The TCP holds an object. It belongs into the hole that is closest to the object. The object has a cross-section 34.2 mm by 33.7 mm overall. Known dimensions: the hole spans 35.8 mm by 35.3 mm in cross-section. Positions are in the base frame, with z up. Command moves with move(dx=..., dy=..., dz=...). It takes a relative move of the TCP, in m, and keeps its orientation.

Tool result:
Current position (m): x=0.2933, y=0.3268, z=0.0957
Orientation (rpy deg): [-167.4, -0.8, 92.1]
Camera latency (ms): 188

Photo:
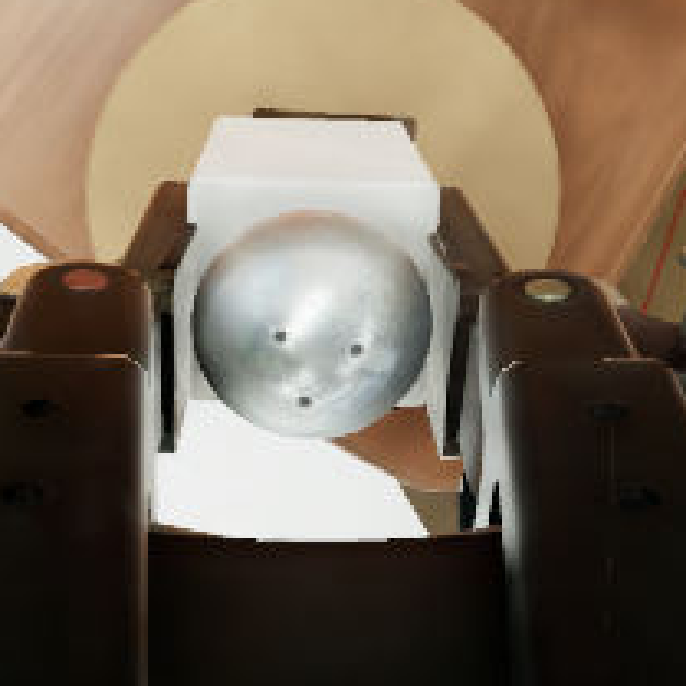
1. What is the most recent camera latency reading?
188 ms
